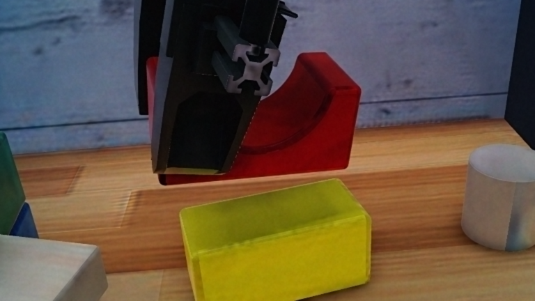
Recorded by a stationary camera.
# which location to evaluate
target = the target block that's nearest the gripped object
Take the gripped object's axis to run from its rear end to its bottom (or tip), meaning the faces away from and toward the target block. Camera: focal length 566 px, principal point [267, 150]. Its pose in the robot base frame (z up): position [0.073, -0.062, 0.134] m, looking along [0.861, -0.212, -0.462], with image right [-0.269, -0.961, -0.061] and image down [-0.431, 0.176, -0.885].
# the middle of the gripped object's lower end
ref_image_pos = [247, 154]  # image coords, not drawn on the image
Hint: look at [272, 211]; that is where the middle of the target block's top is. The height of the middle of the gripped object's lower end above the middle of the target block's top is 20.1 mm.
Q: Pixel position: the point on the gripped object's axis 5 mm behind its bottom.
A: [248, 141]
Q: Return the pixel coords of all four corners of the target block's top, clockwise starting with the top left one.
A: [178, 207], [339, 175], [372, 216], [190, 255]
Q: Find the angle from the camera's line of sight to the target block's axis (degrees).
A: 56
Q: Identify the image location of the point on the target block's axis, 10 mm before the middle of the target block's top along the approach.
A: [270, 186]
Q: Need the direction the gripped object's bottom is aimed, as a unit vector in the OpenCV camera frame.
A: [-0.08, 0.86, 0.51]
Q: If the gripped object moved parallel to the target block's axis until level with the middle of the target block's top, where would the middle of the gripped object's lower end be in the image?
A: [251, 206]
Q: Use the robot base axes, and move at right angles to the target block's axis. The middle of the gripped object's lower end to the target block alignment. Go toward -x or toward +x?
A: -x
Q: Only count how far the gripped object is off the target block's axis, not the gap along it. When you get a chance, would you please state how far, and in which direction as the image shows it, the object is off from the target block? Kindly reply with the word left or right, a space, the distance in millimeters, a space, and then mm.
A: left 7 mm
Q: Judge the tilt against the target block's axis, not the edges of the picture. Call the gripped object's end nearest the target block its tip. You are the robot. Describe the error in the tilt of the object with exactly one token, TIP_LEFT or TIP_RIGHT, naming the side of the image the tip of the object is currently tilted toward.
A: TIP_LEFT
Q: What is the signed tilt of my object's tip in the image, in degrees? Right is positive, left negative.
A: -8°
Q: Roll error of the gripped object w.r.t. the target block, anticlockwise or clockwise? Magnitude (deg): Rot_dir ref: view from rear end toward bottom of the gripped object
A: 0°
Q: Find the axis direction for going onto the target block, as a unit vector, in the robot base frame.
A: [0.00, 0.00, -1.00]
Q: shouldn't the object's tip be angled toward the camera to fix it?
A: yes
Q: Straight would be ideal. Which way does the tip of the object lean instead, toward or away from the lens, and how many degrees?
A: Away from the lens, 4°
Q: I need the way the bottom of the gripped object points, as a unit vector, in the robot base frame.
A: [0.09, 0.12, -0.99]
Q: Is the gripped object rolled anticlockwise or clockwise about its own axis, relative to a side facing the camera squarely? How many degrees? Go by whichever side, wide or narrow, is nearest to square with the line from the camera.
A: 16° anticlockwise
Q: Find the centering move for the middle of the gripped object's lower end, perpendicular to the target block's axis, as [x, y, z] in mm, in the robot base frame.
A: [-5.5, -5.8, 0.0]
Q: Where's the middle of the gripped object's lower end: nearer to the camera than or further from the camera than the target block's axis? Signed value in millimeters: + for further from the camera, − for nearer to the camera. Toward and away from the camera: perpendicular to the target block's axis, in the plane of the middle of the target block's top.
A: 4
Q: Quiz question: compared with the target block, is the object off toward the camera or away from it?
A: Away from it
